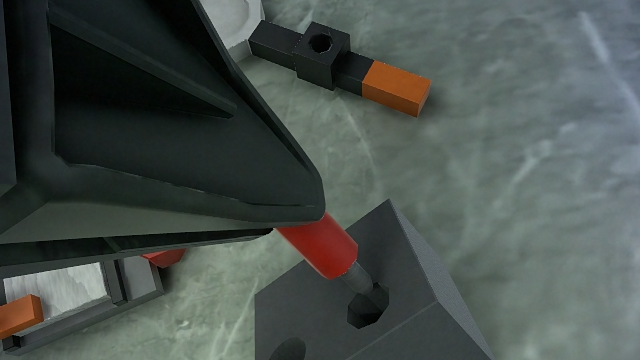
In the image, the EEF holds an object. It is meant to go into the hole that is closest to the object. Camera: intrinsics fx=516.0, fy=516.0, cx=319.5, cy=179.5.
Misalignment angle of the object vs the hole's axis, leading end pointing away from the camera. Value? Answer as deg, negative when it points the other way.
-1

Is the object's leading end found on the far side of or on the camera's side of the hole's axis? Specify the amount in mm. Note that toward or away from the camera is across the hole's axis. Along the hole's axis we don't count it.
far side, 2.1 mm
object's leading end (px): (368,289)
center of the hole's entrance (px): (367,304)
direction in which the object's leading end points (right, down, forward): [0.62, 0.68, 0.40]
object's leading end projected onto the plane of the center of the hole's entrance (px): (372,293)
